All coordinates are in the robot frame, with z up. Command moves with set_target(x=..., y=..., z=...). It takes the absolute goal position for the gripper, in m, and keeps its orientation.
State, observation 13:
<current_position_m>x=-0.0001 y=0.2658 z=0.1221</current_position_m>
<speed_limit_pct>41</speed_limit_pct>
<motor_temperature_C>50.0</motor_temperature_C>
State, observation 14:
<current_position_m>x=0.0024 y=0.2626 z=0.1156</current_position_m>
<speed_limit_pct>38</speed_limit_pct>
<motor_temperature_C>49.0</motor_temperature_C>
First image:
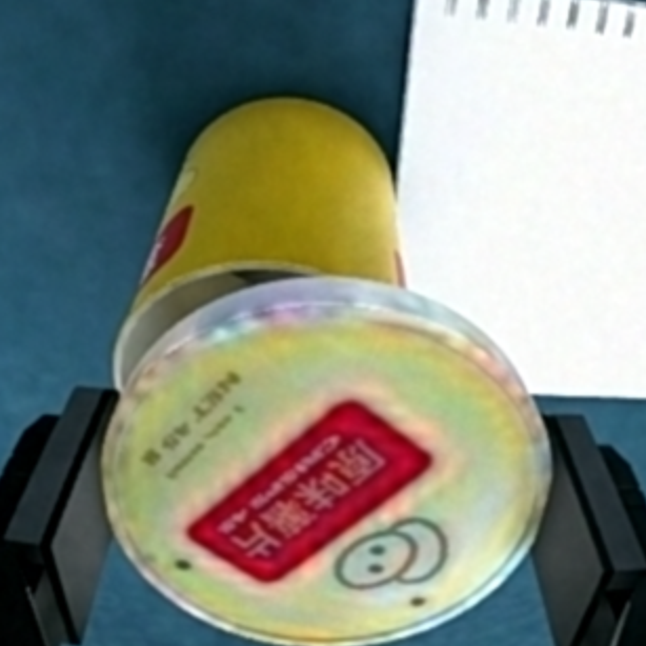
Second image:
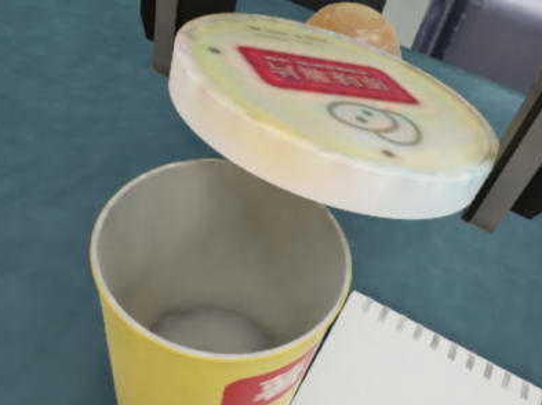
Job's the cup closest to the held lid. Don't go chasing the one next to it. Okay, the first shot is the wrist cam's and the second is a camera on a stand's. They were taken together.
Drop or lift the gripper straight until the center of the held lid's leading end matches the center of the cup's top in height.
set_target(x=0.0024, y=0.2626, z=0.0798)

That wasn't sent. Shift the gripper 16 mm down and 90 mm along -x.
set_target(x=-0.0876, y=0.2626, z=0.0996)
